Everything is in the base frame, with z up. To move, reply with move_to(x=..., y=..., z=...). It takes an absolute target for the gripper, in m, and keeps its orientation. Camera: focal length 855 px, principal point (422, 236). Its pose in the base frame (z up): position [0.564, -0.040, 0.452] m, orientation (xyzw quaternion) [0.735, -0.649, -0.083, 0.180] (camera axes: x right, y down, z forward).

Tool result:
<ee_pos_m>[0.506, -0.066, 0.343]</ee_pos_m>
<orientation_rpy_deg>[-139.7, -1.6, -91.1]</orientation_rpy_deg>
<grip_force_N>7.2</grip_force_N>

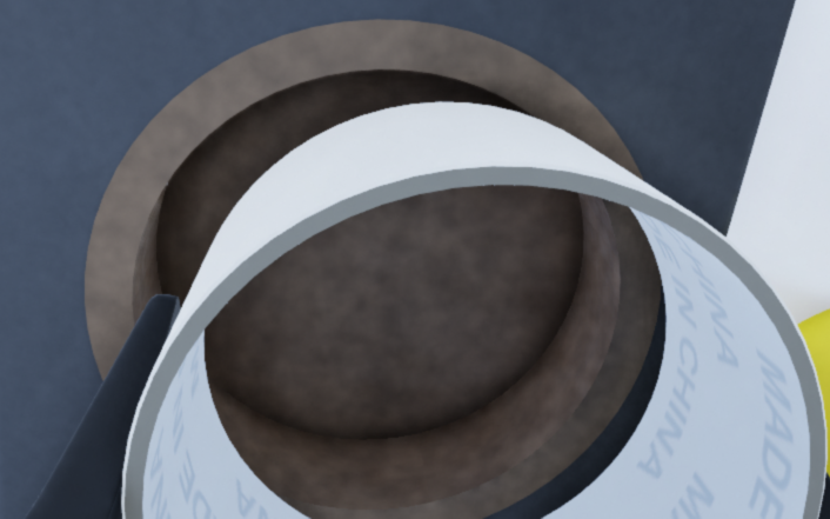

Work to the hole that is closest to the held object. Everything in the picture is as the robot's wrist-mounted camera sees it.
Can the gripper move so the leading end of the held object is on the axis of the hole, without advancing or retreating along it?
move_to(x=0.508, y=-0.057, z=0.343)
